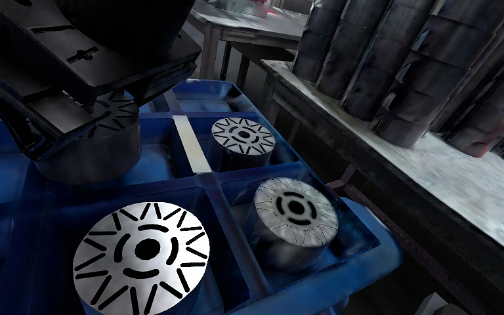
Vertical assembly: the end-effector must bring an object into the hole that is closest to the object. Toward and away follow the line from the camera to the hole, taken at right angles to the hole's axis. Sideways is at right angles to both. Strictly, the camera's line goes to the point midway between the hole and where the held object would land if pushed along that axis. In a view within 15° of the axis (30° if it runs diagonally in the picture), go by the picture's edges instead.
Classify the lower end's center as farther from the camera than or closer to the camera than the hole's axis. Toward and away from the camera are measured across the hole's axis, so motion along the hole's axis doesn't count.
Closer
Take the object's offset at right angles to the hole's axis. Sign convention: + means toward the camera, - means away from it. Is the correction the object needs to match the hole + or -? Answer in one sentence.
The correction is -.
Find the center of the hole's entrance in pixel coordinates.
[126, 147]
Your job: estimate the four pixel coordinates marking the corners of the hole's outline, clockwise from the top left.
[58, 119], [172, 117], [197, 175], [46, 196]
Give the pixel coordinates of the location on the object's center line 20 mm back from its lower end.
[88, 132]
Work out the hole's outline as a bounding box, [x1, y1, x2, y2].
[46, 117, 197, 196]
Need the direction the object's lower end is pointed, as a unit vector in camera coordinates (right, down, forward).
[-0.23, 0.77, 0.60]
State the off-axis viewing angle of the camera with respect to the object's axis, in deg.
52 deg
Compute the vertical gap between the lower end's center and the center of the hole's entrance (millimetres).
5 mm
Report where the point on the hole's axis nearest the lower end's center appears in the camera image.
[125, 142]
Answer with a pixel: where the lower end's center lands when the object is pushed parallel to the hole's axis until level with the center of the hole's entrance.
[93, 157]
